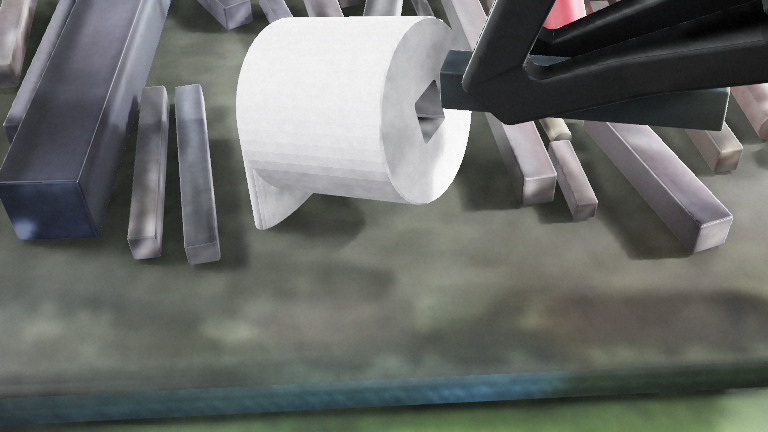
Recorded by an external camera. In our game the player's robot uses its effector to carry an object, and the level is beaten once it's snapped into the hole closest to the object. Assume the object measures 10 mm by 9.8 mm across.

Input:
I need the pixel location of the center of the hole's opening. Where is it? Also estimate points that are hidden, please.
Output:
(430, 111)
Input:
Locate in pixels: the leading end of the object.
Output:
(444, 78)
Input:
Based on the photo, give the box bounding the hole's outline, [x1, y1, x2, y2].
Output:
[413, 77, 445, 145]
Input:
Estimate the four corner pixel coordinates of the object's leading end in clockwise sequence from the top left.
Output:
(448, 48), (449, 86), (440, 110), (438, 71)
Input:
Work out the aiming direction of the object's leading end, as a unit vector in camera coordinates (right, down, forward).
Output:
[-0.96, -0.11, 0.26]
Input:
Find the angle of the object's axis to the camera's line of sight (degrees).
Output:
78.0
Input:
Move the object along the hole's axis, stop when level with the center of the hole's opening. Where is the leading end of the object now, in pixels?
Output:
(422, 78)
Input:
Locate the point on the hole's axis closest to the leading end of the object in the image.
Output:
(452, 112)
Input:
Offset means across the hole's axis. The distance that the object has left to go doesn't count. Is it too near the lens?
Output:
Yes
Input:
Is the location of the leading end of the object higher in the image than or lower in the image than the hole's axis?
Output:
higher
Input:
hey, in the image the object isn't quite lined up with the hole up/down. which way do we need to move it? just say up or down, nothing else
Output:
down
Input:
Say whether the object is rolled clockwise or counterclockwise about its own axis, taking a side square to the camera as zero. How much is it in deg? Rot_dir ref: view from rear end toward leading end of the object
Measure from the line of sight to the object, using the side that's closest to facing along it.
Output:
32.6° counterclockwise
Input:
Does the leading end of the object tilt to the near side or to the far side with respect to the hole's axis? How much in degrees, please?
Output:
16.1° to the near side
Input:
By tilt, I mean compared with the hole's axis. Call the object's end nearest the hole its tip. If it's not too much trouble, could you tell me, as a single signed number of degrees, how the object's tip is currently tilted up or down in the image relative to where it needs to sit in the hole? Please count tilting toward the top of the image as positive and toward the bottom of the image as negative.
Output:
+2.1°
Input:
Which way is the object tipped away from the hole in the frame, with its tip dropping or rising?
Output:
rising
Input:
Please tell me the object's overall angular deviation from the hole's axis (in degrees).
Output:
16.3
